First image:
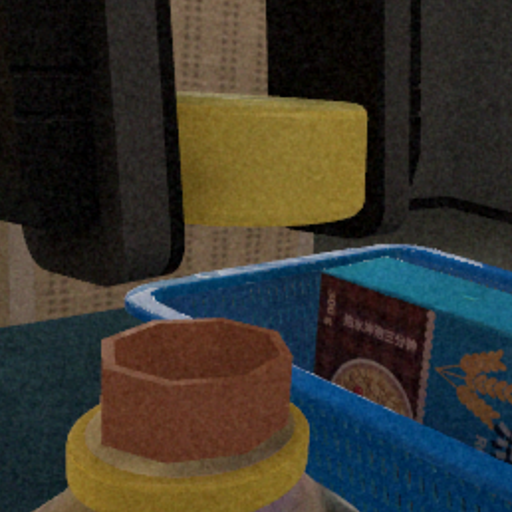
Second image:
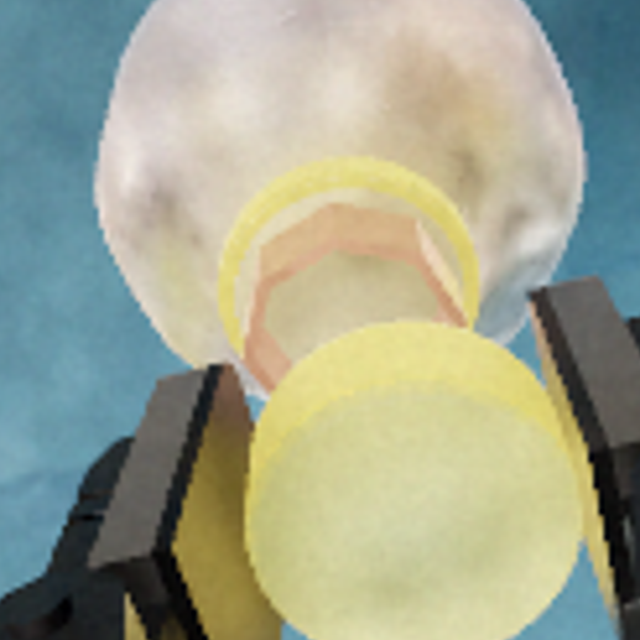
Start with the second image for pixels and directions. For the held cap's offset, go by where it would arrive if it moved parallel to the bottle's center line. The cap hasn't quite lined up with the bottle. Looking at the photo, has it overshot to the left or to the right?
It has overshot to the right.

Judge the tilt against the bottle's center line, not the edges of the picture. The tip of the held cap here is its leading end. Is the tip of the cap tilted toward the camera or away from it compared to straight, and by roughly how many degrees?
Away from the camera, 3°

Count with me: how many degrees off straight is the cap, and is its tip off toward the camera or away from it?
3 degrees, away from the camera.

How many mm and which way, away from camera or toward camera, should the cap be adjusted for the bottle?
3.2 mm toward the camera.

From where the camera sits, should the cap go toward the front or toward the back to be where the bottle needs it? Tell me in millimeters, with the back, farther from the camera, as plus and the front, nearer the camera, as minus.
-3.2 mm
